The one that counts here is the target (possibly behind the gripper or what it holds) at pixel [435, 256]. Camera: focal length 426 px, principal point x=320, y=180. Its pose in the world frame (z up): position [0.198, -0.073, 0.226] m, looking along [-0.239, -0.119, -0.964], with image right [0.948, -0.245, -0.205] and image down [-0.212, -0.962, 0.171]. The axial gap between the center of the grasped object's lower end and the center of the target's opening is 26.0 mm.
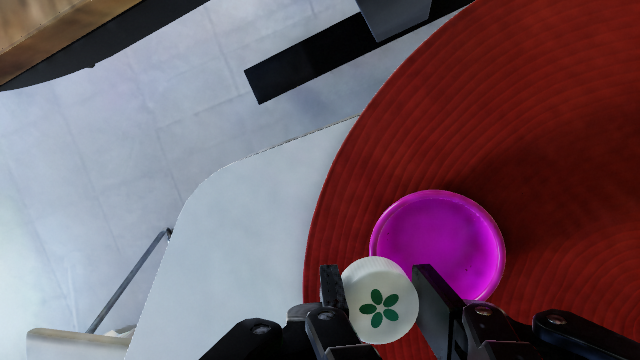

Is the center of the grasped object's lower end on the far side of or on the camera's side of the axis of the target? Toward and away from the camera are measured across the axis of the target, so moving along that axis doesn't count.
far side

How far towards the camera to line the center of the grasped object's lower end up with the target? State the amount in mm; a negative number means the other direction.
6.9

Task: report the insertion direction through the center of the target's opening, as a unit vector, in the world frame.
[0.00, 0.00, -1.00]

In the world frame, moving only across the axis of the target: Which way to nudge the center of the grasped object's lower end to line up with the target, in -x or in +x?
+x

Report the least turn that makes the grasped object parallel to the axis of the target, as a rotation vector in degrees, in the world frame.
[-2, -16, 0]

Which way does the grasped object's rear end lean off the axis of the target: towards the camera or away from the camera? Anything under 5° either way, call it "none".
none

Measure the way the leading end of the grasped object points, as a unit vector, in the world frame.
[-0.27, 0.04, -0.96]

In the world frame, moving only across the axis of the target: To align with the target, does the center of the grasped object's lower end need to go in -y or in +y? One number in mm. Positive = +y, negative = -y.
0.4

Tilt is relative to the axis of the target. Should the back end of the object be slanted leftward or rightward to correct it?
It should be slanted leftward.

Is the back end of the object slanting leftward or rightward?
It slants rightward.
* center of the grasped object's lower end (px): x=372, y=290
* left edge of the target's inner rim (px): x=375, y=252
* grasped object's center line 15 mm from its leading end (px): x=380, y=307
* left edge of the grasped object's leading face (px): x=335, y=291
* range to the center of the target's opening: 20.1 cm
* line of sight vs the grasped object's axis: 25.4°
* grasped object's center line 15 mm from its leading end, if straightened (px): x=368, y=307
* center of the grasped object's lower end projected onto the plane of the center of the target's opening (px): x=377, y=267
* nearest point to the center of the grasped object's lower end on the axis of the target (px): x=439, y=279
